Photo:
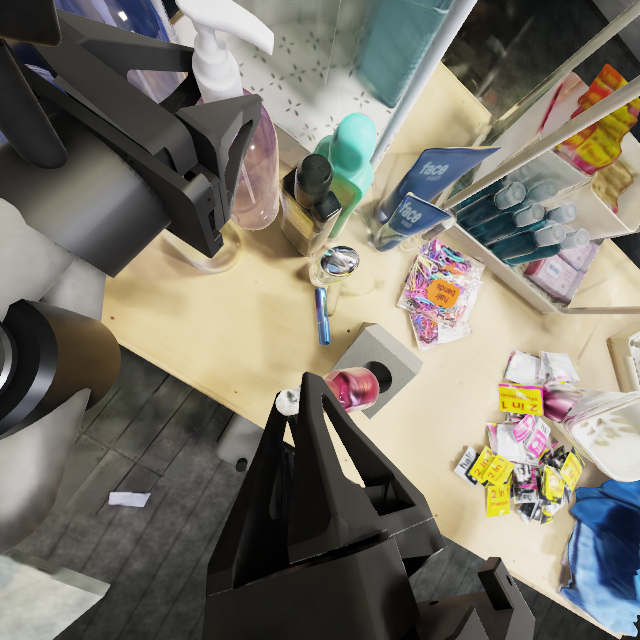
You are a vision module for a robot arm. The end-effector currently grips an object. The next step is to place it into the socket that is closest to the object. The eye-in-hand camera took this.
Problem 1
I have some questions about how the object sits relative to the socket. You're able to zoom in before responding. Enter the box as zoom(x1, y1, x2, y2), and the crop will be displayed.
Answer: zoom(220, 280, 440, 500)
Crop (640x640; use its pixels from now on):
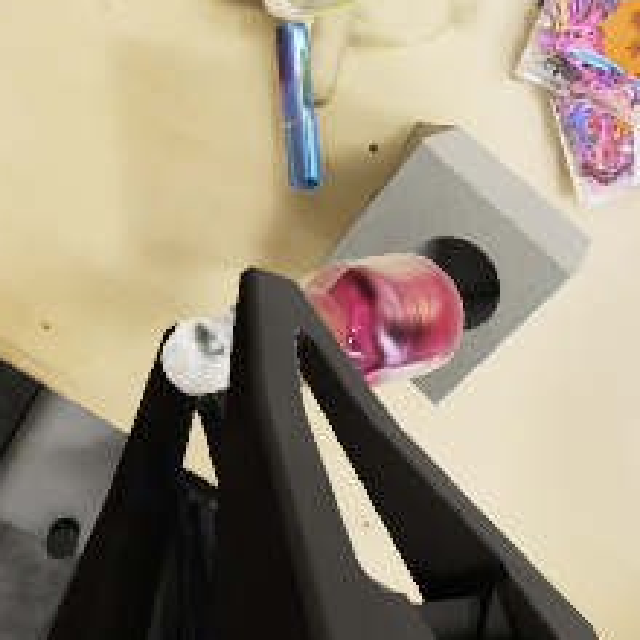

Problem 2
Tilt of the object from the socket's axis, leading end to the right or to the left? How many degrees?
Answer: 9° right

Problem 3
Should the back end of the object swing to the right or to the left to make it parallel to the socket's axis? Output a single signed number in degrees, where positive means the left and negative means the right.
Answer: -9

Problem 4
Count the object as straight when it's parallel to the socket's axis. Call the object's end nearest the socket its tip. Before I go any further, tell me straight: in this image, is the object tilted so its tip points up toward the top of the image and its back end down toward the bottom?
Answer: No

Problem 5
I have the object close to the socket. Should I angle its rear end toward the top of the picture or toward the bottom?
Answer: Bottom

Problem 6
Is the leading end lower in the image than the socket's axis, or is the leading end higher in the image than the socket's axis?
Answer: Higher

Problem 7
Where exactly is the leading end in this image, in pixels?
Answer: [415, 310]

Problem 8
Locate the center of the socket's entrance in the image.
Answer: [451, 283]

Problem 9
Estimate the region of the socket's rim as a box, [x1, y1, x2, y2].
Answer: [406, 236, 500, 330]

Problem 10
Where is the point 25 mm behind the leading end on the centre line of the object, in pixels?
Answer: [369, 320]

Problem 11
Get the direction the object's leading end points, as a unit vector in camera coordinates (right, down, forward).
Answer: [0.63, 0.13, 0.76]

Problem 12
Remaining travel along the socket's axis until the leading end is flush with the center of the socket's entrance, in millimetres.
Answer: Can't tell exactly from this far: about 48 to 74 mm. A closer look would settle it.

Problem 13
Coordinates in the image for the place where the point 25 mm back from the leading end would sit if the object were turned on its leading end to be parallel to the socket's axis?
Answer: [382, 342]

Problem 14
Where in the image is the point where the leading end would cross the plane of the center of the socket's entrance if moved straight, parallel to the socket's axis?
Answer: [467, 261]
